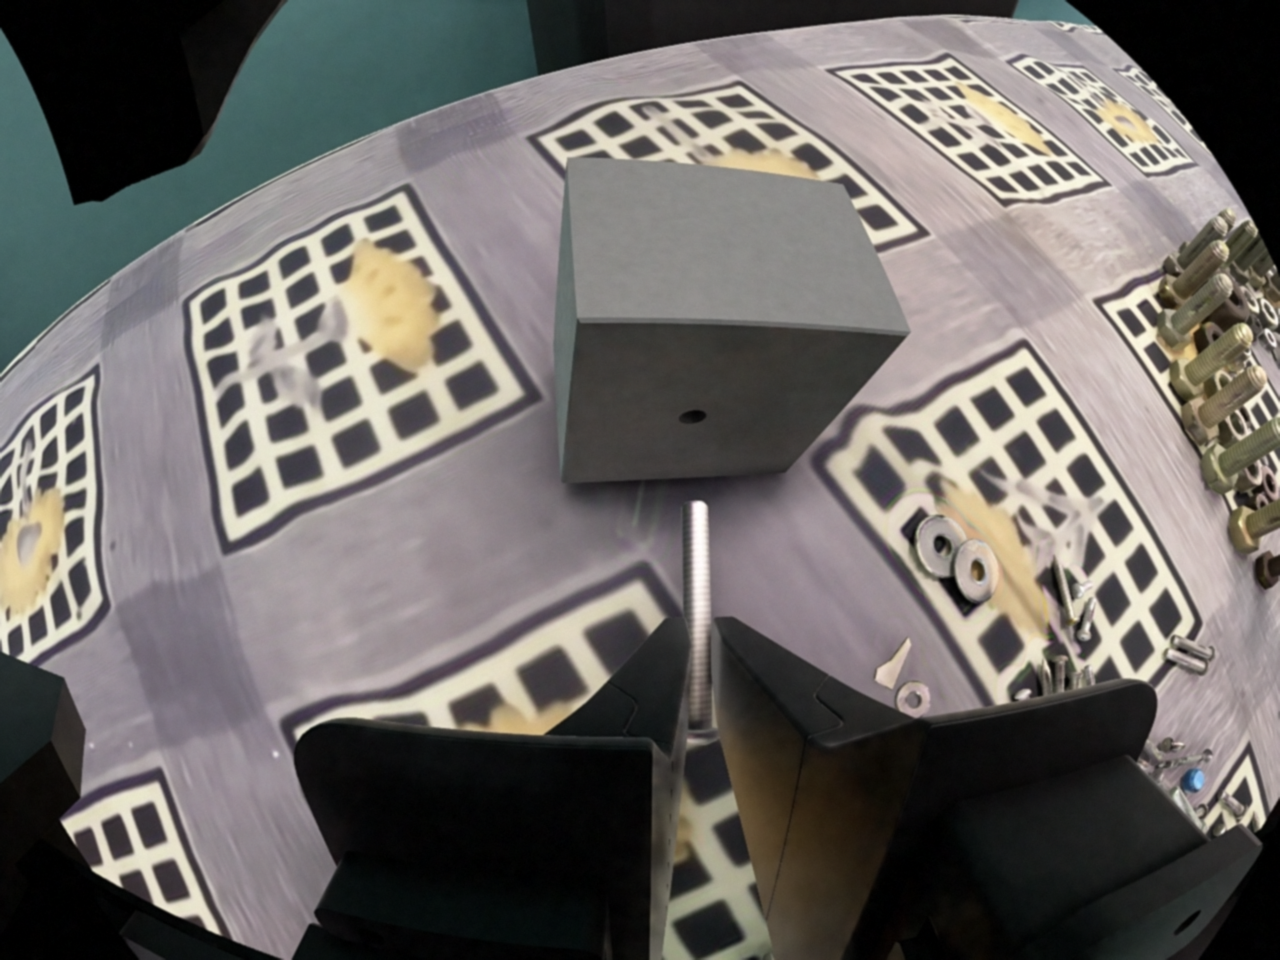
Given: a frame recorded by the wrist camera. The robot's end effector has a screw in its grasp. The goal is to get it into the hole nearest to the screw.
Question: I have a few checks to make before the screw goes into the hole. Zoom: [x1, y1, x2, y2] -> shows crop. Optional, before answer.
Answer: [550, 350, 900, 700]
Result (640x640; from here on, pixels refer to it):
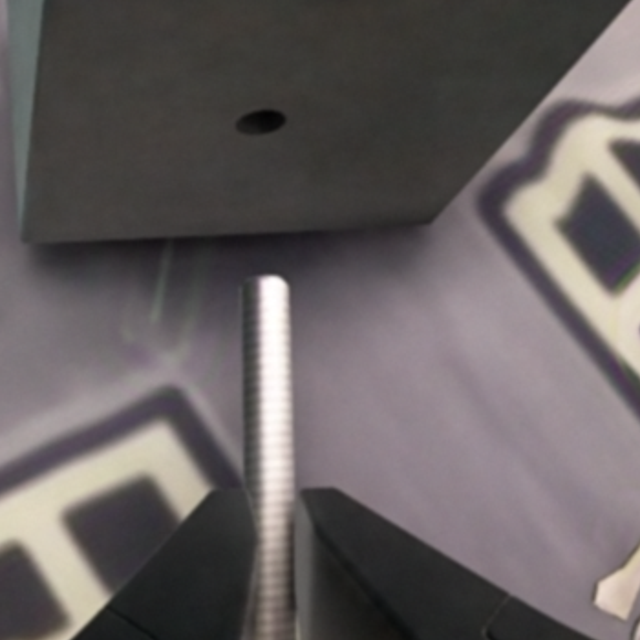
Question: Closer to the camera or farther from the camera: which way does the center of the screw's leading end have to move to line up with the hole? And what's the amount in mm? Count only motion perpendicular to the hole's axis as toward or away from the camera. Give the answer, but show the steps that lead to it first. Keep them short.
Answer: Leading end at [263, 280], hole at [260, 122]
Gap along the axis ≈ 18.5 mm
Pushed straight in, it lands at [240, 135]
Its miss has a component of 9.6 px farther from the camera
Scale that way ≈ 3.85 px/mm
Offset = 9.6 / 3.85 = 2.5 mm
=> 2.5 mm closer
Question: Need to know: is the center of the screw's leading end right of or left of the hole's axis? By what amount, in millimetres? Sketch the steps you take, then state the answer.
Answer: Leading end at [263, 280], hole at [260, 122]
Gap along the axis ≈ 18.5 mm
Pushed straight in, it lands at [240, 135]
Its miss has a component of 21.9 px left
Scale that way ≈ 8.43 px/mm
Offset = 21.9 / 8.43 = 2.6 mm
=> 2.6 mm left
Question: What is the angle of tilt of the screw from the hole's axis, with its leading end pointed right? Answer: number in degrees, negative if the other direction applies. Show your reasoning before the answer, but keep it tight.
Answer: Leading end at [263, 280]
30 mm back along its center line: [269, 549]
If it were straight, that would be at [303, 545]
The difference has a component of 34.4 px left
At about 9.39 px/mm, that's 34.4 / 9.39 = 3.7 mm
Its back end leans asin(3.7 / 30) = 7° that way, so its leading end points right
=> 7
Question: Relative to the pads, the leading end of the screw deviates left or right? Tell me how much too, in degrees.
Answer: 0°
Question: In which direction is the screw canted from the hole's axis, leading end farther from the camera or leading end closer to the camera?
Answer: closer
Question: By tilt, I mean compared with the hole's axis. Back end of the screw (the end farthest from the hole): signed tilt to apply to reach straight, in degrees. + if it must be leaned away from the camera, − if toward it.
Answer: -4°
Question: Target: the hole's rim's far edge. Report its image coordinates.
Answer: [262, 134]
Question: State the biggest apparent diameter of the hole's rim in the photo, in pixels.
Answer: 52
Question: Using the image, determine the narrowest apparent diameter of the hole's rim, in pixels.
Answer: 24
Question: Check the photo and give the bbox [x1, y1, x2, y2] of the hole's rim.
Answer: [234, 110, 286, 135]
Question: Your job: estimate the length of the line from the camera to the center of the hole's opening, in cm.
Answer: 12.5 cm
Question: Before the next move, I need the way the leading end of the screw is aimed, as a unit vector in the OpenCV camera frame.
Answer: [0.00, -0.95, 0.30]
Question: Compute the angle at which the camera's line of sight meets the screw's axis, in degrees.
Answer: 75
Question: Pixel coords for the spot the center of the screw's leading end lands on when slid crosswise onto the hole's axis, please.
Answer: [285, 269]
